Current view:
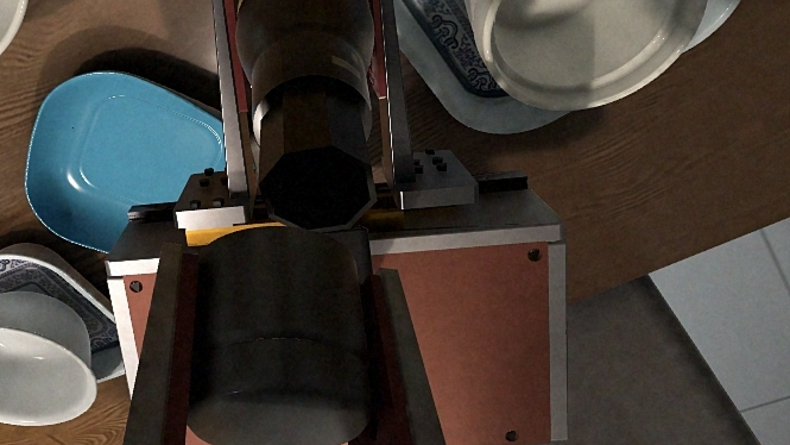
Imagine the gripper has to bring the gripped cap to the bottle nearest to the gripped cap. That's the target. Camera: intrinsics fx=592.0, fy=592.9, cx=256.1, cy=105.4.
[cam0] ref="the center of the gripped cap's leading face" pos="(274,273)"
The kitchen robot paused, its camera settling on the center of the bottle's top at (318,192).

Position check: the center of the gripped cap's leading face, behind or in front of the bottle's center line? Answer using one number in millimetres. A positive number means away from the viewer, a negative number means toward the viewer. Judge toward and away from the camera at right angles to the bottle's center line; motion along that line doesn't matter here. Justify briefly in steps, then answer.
Leading end at (274,273), bottle at (318,192)
Gap along the axis ≈ 19.5 mm
Pushed straight on, it lands at (273,202)
Its miss has a component of 8.1 px away from the viewer
Scale that way ≈ 3.46 px/mm
Offset = 8.1 / 3.46 = 2.3 mm
Answer: 2.3

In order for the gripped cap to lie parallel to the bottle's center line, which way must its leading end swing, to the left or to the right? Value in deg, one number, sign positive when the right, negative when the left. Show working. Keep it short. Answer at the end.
Leading end at (274,273)
20 mm back along its center line: (276,381)
If it were straight, that would be at (274,371)
The difference has a component of 1.3 px to the right
At about 6.1 px/mm, that's 1.3 / 6.1 = 0.2 mm
Its tail end leans asin(0.2 / 20) = 1° that way, so its leading end points to the left
Answer: 1

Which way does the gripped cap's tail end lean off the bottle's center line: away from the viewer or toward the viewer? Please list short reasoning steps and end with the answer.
If it were straight, the gripped cap would be seen about 50° from end-on
It's seen about 60° from end-on
Its tail end leans 60 - 50 = 10° away from the viewer, so its leading end points toward the viewer
Answer: Away
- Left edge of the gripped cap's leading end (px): (192,276)
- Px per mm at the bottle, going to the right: 4.7
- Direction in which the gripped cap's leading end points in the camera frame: [0.00, -0.70, 0.72]
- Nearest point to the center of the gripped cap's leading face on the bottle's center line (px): (324,263)
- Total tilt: 10 deg
